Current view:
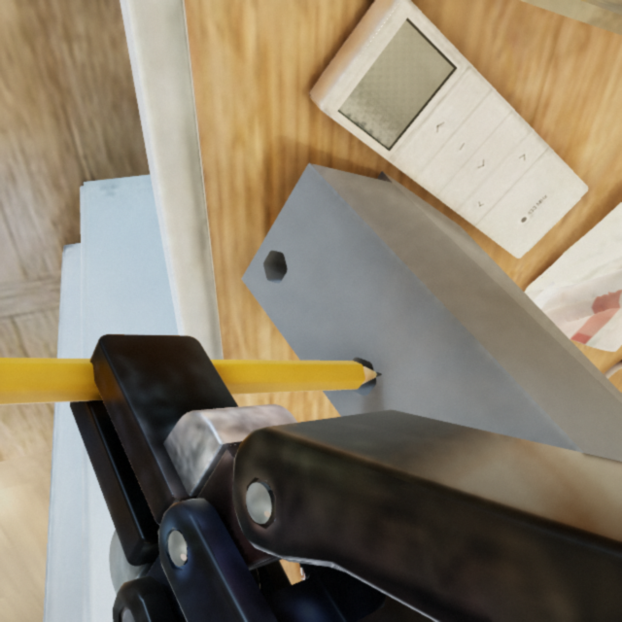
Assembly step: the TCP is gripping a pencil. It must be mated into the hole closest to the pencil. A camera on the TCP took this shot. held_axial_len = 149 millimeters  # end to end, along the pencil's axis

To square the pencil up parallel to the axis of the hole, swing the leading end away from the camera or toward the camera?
Away

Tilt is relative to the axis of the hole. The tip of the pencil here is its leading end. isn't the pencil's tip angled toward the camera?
yes

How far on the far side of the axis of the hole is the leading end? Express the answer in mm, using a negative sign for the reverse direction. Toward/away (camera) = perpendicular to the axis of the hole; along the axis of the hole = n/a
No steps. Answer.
-7.9

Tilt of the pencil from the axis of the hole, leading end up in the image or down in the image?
Down

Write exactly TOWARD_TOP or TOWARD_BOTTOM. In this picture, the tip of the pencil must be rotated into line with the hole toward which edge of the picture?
TOWARD_TOP
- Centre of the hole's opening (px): [360, 376]
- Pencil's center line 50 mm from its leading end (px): [246, 376]
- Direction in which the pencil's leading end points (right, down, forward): [0.71, 0.07, 0.70]
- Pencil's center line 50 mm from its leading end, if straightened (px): [253, 399]
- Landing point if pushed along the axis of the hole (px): [381, 374]
